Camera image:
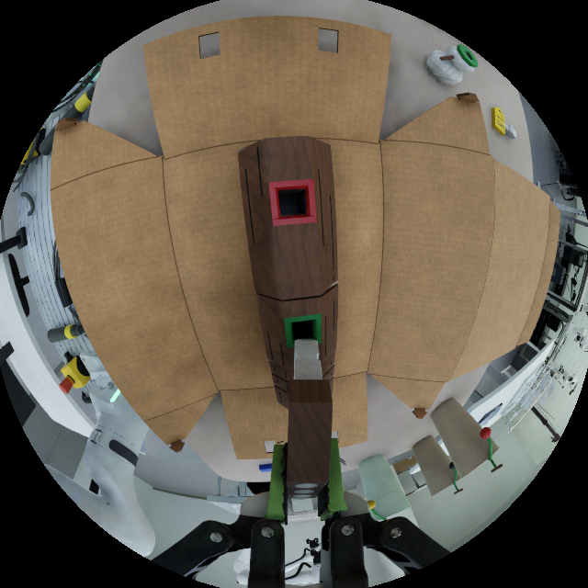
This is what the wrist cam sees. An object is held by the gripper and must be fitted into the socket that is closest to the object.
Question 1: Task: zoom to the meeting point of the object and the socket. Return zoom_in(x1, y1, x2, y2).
zoom_in(260, 300, 370, 410)
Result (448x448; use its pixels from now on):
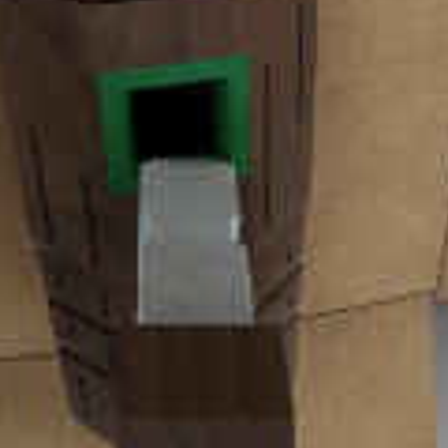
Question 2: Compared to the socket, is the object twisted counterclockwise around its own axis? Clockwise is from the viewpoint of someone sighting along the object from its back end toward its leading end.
No
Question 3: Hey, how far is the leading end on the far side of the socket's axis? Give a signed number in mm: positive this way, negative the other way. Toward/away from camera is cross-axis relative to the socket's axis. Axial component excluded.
4.0
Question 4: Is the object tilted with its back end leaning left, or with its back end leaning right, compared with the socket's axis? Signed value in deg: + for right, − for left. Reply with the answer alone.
-7
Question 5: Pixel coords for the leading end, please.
(184, 183)
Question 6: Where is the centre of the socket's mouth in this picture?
(177, 128)
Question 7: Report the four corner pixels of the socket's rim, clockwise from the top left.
(124, 92), (225, 78), (227, 160), (131, 174)
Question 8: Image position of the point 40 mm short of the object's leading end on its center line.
(197, 423)
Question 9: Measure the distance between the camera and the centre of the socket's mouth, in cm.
12.1 cm
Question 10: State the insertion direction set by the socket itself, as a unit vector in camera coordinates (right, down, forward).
[-0.12, -0.39, 0.91]
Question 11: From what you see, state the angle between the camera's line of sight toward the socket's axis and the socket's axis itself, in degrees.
35°
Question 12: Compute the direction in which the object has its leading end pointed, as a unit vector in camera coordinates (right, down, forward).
[0.01, -0.41, 0.91]
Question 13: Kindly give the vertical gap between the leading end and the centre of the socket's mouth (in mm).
7.5 mm
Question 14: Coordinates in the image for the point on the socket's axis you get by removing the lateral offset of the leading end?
(186, 158)
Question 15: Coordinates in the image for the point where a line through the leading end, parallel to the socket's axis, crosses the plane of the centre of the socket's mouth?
(175, 152)
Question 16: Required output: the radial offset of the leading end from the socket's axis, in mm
4.2 mm
